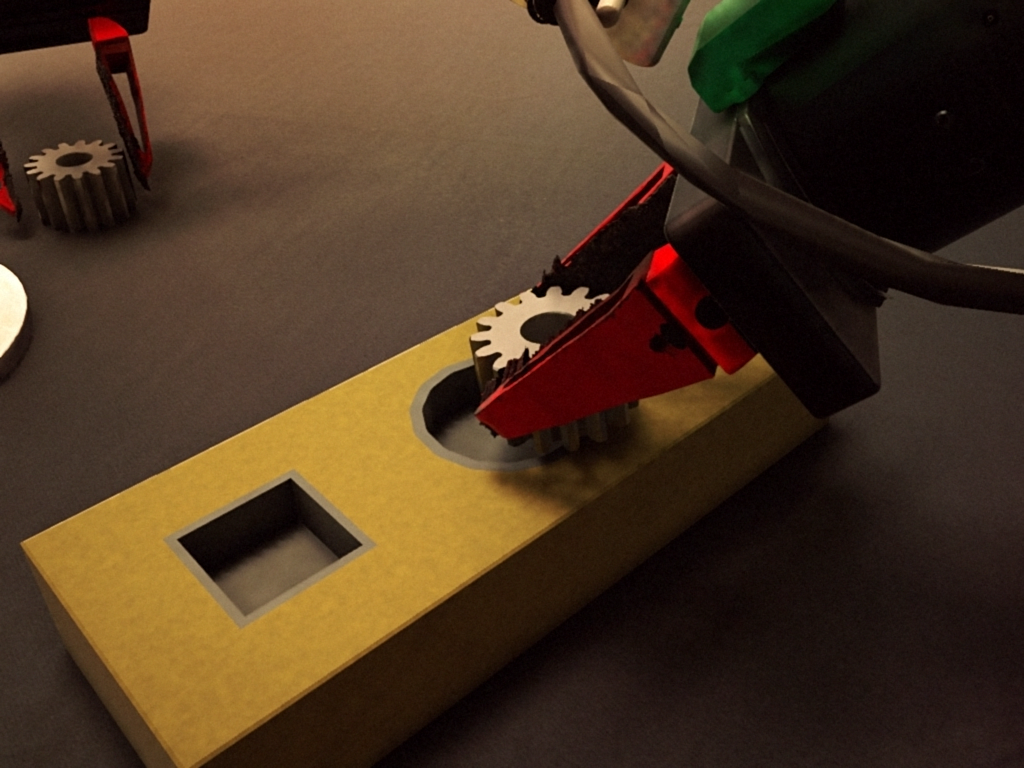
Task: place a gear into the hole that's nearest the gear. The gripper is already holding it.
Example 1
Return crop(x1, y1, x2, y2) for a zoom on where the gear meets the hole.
crop(340, 170, 800, 630)
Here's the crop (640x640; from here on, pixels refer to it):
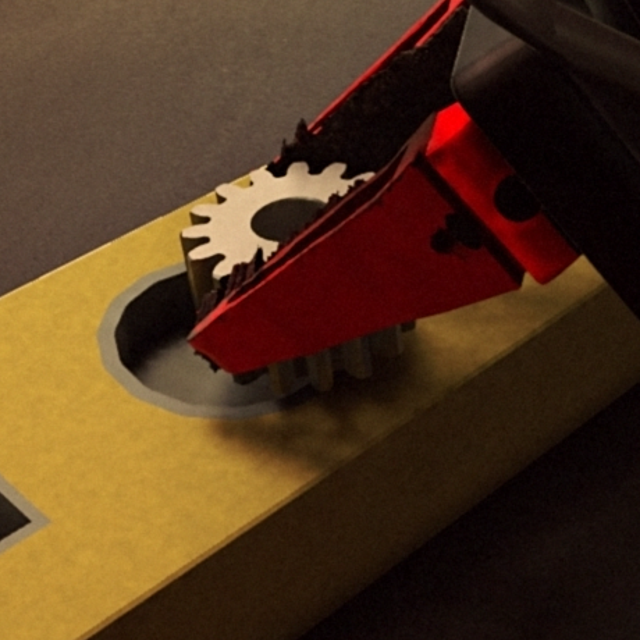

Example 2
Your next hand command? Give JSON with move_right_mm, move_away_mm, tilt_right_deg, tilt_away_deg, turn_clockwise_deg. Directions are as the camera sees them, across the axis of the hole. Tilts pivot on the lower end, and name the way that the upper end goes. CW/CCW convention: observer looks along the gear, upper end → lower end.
{"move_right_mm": -16.1, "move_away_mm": 2.5, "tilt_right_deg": 8, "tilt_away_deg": -2, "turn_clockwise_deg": 0}

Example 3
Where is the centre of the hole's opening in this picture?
(227, 331)

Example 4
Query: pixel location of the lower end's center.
(308, 326)

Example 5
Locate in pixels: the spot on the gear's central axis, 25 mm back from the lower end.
(291, 219)

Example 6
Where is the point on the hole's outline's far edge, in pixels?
(229, 265)

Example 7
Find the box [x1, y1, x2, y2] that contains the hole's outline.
[115, 265, 339, 406]

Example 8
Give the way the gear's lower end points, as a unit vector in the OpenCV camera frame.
[0.16, 0.81, 0.57]

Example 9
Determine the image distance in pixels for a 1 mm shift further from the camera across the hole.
3.1

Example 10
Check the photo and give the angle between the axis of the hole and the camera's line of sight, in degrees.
51°

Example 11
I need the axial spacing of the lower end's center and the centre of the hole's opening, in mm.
3 mm

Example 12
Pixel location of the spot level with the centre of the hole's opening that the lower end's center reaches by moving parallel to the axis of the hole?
(308, 339)
